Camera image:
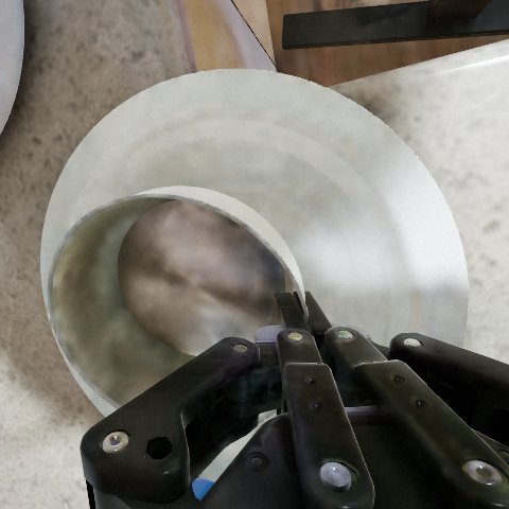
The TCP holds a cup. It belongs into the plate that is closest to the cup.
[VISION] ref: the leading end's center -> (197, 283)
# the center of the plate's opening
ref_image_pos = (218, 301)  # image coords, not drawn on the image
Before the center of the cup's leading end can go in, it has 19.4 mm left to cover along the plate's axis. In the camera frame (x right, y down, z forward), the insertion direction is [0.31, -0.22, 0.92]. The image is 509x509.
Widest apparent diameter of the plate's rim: 388 px
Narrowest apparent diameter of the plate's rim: 353 px
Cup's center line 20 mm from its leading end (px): (185, 302)
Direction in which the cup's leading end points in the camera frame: [0.26, -0.37, 0.89]
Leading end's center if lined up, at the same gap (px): (207, 314)
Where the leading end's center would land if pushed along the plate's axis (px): (209, 273)
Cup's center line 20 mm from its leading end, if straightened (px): (182, 296)
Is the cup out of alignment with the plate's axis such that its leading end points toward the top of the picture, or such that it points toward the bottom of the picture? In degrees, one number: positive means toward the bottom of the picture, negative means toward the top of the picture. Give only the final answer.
-9
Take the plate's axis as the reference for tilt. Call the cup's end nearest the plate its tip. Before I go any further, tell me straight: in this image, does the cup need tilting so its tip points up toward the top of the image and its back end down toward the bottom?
No
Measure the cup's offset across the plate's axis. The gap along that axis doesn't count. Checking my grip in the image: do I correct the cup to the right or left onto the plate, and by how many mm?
Right, 5.4 mm
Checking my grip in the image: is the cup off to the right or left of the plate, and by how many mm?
Left, 5.4 mm
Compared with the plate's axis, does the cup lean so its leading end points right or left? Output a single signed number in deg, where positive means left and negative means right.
3
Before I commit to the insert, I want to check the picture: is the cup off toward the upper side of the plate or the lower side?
It's off toward the upper side in the picture.
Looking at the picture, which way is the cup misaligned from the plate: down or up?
Up
